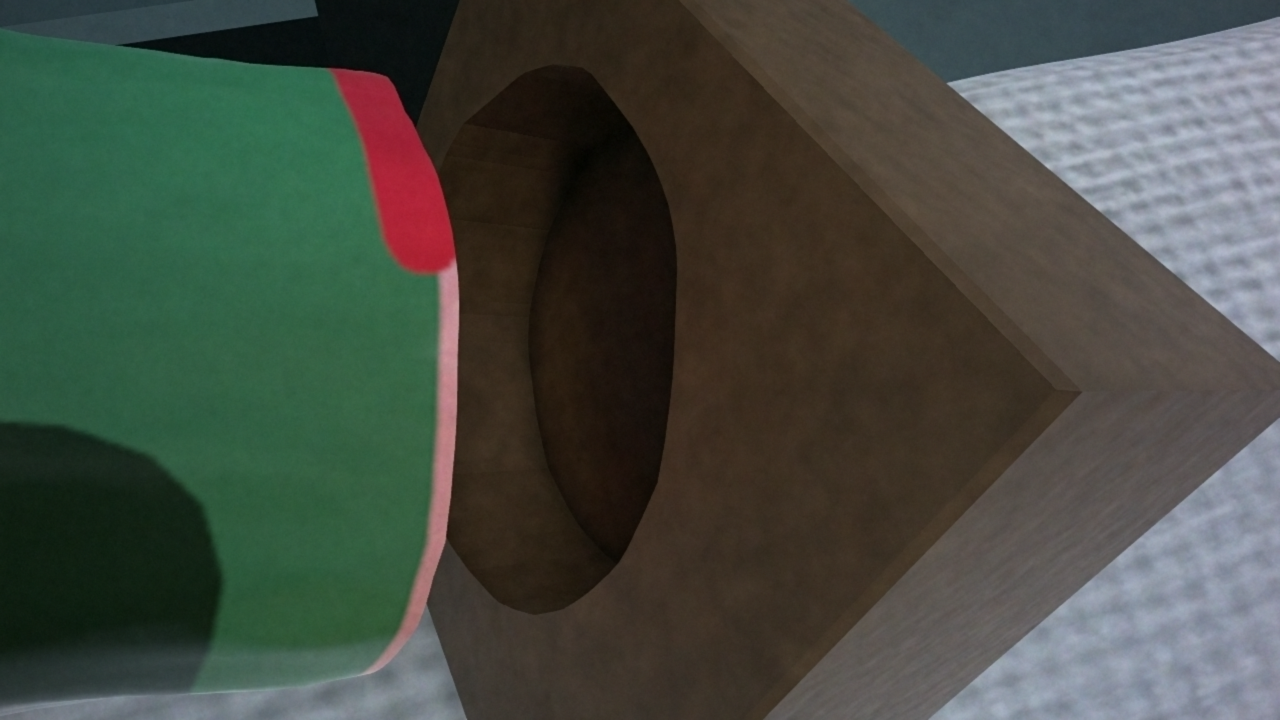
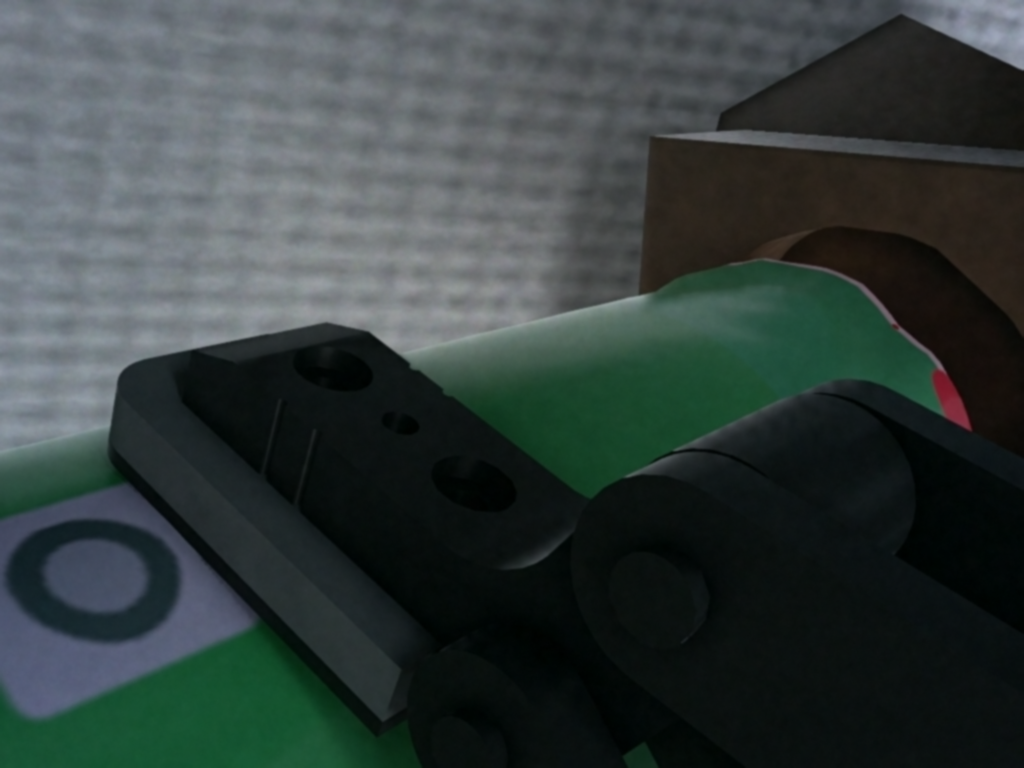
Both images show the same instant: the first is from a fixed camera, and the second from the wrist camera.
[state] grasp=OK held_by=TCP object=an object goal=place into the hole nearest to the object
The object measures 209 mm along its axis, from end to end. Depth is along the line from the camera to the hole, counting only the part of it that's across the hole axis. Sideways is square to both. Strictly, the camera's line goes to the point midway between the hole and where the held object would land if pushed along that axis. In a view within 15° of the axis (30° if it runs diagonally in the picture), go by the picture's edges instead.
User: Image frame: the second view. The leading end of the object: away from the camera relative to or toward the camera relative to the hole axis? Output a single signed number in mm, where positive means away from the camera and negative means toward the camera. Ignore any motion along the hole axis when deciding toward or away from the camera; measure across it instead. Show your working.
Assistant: The second view: leading end at [776, 449], hole at [845, 411]
The first view: leading end at [347, 371], hole at [512, 338]
Let g be the gap along the axis, d the offset away from the second view's camera, and s the offset downward in the second view
s ≈ -0.4 mm
In the second view it looks 14.3 mm out along the axis: 0.43 g + 0.9 d = 14.3
In the first view it looks 20.3 mm out along the axis: 0.87 g - 0.49 s = 20.3
Solving: g = 23.1 mm, d = 4.8 mm
=> 4.8

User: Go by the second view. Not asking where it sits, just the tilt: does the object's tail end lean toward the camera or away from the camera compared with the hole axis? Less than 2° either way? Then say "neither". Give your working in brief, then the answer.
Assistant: Leading end at [776, 449]
50 mm back along its center line: [629, 526]
If it were straight, that would be at [636, 531]
The difference has a component of 3.2 px away from the camera
At about 5.15 px/mm, that's 3.2 / 5.15 = 0.6 mm
Its tail end leans asin(0.6 / 50) = 1° that way, so its leading end points toward the camera
=> neither

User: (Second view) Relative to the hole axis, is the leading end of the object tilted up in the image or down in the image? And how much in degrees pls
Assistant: Down, 1°
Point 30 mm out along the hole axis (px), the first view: [292, 331]
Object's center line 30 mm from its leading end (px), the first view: [66, 372]
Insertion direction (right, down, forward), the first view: [0.80, 0.02, 0.60]
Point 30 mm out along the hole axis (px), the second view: [781, 448]
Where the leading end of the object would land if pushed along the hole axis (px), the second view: [825, 420]
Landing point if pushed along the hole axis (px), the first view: [509, 372]

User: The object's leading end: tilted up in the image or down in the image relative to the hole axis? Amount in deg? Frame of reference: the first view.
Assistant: Up, 1°

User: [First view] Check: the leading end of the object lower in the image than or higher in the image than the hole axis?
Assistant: Lower

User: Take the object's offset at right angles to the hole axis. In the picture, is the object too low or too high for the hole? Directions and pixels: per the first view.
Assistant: It's too low in the picture.
